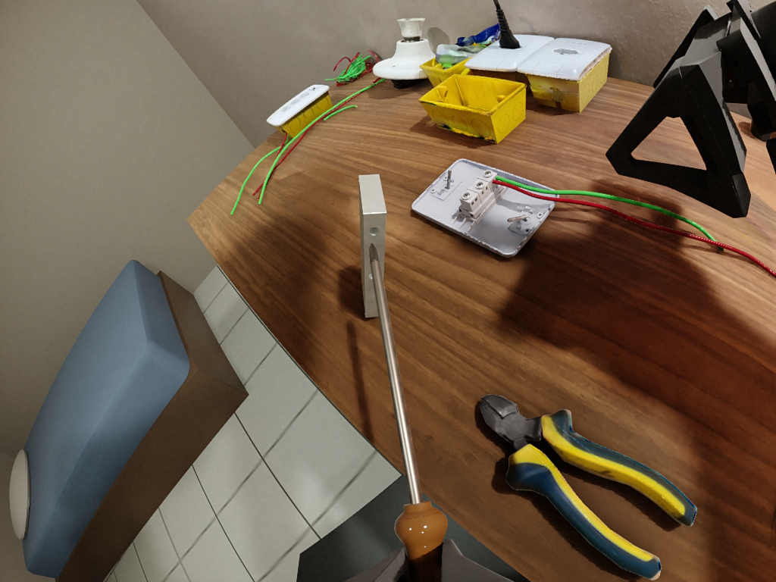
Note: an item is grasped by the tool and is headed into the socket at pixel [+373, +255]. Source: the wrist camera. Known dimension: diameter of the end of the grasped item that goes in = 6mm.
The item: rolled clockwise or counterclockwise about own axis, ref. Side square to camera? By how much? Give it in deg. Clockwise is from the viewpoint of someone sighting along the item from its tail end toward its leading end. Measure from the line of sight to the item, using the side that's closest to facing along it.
Can't tell exactly from this view: probably between 26° clockwise and 12° counterclockwise. A closer look or another angle would help.
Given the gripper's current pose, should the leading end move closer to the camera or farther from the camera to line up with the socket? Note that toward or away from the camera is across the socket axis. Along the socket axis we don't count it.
Farther
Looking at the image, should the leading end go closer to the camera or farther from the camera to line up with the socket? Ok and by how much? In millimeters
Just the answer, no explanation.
19.6 mm farther
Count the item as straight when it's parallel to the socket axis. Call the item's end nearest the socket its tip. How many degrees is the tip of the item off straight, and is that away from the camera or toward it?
8°, toward the camera
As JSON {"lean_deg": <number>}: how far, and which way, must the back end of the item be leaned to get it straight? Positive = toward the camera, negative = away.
{"lean_deg": 8}
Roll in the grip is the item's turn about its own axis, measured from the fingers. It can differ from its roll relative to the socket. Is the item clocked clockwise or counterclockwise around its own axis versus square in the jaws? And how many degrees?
Hard to tell from this view: somewhere between 41° clockwise and 4° clockwise. I'd look again from closer, or from another side.
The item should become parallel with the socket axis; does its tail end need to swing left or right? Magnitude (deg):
1° left
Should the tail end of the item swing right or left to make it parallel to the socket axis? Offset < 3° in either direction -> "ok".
ok
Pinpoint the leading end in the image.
x=371, y=243
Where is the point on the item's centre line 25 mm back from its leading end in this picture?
x=377, y=278
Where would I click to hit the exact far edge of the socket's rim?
x=374, y=258
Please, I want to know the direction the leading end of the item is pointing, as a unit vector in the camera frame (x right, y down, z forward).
[-0.16, -0.85, 0.50]
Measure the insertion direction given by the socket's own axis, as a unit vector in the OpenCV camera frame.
[-0.13, -0.78, 0.61]
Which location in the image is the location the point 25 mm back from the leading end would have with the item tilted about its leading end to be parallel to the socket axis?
x=376, y=275
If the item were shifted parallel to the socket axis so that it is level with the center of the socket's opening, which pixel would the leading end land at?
x=370, y=233
